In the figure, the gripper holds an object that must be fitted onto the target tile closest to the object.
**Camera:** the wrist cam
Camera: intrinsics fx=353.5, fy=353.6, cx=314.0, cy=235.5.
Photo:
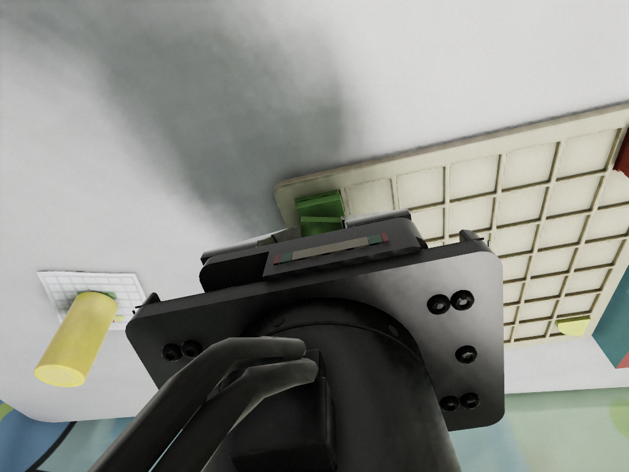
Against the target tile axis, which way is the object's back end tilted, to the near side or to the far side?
Near side
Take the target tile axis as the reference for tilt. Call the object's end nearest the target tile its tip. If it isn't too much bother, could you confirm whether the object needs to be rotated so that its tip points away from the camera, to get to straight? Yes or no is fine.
No
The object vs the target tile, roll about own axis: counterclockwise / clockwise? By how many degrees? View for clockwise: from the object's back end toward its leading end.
Clockwise, 17°
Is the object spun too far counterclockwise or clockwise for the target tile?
Clockwise
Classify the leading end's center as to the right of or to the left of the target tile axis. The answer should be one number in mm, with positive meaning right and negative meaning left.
-0.6
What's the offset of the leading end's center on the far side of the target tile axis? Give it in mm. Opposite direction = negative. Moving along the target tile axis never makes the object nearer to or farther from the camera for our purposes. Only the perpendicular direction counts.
3.1
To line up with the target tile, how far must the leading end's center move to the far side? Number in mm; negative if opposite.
-3.1
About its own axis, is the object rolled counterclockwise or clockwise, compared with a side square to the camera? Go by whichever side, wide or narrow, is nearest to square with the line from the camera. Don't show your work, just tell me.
Clockwise
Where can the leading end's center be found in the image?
(323, 236)
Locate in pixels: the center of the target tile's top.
(323, 220)
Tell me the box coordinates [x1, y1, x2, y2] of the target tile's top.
[295, 198, 349, 240]
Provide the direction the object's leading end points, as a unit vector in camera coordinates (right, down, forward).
[-0.01, -0.54, 0.84]
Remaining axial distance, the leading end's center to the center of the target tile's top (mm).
9.7 mm
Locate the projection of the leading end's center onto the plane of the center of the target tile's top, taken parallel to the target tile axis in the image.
(322, 225)
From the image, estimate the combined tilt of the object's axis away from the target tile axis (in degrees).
9°
